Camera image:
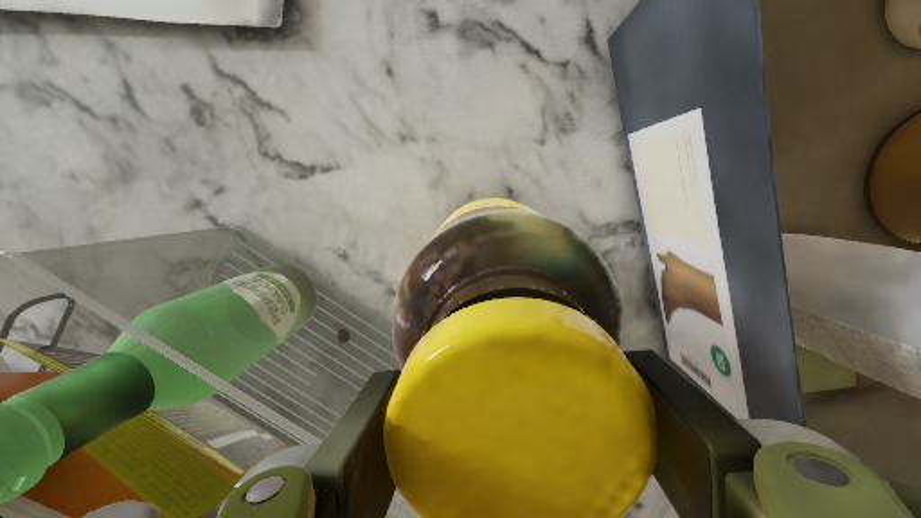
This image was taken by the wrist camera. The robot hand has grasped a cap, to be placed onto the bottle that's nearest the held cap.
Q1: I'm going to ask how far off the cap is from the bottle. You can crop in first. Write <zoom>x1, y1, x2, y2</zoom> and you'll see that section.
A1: <zoom>320, 128, 710, 518</zoom>
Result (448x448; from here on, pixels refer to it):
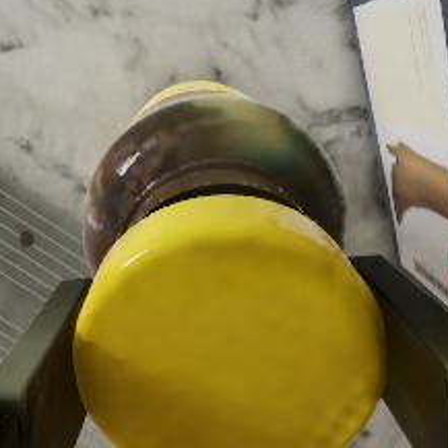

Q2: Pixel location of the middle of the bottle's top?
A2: (220, 289)

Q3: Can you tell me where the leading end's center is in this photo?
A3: (221, 319)

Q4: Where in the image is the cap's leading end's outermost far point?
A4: (238, 426)

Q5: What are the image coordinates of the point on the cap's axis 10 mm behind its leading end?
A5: (226, 355)

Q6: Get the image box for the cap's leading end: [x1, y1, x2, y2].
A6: [88, 195, 359, 425]

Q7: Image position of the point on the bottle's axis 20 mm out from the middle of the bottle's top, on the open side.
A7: (230, 349)

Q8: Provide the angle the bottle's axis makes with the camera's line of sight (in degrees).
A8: 30.4

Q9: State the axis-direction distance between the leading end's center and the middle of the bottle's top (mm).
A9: 7

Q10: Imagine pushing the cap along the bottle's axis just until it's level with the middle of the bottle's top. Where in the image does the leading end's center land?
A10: (218, 302)

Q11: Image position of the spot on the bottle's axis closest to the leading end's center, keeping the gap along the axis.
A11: (223, 305)

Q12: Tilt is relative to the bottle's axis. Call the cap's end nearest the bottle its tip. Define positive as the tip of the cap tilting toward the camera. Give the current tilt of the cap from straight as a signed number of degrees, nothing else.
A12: 3.7

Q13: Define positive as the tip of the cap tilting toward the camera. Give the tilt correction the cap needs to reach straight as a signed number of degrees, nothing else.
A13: -3.7

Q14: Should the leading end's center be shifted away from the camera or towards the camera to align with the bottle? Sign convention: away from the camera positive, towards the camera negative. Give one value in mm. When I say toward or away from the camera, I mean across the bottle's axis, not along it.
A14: -3

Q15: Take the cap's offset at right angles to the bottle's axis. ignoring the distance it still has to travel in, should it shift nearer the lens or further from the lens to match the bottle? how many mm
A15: nearer the lens, 3 mm
